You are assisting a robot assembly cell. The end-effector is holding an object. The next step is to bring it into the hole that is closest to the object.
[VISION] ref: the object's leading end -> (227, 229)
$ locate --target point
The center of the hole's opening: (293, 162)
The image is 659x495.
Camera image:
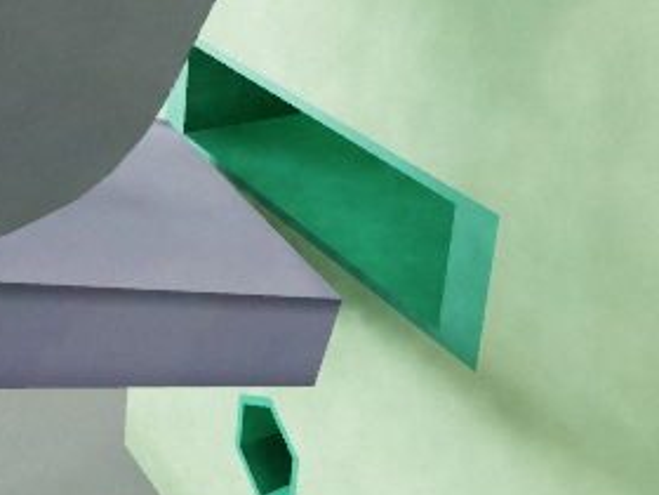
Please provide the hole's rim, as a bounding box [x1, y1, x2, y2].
[183, 42, 455, 329]
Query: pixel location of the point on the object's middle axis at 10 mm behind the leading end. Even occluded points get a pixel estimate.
(148, 223)
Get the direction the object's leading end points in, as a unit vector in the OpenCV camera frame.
[0.83, 0.20, 0.53]
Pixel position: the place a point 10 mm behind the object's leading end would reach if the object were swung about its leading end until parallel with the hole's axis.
(149, 248)
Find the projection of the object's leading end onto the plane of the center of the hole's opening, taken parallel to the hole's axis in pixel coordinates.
(284, 215)
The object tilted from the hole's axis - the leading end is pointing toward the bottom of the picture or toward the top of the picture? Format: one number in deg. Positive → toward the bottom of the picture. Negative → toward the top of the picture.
16
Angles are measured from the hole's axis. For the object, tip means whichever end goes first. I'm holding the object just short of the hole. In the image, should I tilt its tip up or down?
Up
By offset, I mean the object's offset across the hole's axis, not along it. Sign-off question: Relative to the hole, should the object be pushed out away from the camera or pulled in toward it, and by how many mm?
In toward the camera, 4 mm
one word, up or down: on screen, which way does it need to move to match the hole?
up
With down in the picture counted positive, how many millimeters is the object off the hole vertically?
6 mm
